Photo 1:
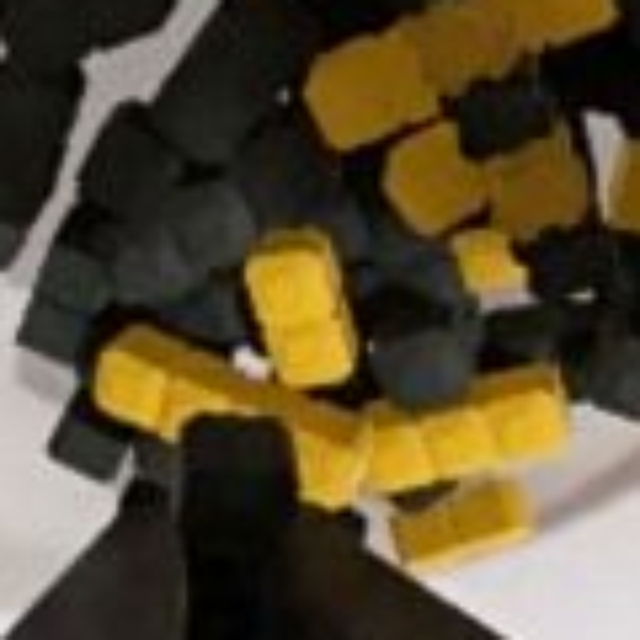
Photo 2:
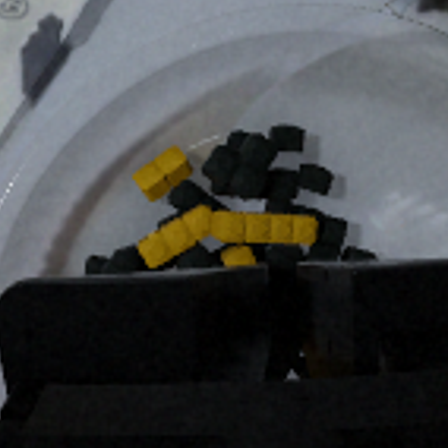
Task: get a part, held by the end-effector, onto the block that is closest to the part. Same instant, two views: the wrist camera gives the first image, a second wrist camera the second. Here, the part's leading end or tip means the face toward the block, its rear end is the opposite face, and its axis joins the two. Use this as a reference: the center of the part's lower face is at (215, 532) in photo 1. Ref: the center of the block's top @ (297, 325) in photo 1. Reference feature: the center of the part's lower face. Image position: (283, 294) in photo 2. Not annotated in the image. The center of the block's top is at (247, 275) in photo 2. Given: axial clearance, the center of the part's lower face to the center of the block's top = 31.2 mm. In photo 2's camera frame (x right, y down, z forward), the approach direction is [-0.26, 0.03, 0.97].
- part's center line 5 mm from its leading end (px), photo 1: (220, 576)
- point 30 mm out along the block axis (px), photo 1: (242, 520)
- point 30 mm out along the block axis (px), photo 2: (274, 297)
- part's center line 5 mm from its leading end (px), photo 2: (283, 298)
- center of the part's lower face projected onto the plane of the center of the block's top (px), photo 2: (254, 272)
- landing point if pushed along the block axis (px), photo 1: (277, 329)
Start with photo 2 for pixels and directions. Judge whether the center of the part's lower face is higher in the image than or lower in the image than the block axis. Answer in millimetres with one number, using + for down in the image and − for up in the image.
-1
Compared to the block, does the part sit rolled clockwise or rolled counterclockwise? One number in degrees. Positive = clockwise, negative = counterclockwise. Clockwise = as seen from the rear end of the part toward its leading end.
25
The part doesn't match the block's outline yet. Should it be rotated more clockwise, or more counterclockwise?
It should be rotated more counterclockwise.
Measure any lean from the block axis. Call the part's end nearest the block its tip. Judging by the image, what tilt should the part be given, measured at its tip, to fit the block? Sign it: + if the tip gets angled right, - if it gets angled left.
-15°
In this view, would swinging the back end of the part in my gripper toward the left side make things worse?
Yes
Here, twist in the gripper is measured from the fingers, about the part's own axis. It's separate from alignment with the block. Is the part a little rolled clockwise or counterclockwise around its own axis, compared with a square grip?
clockwise
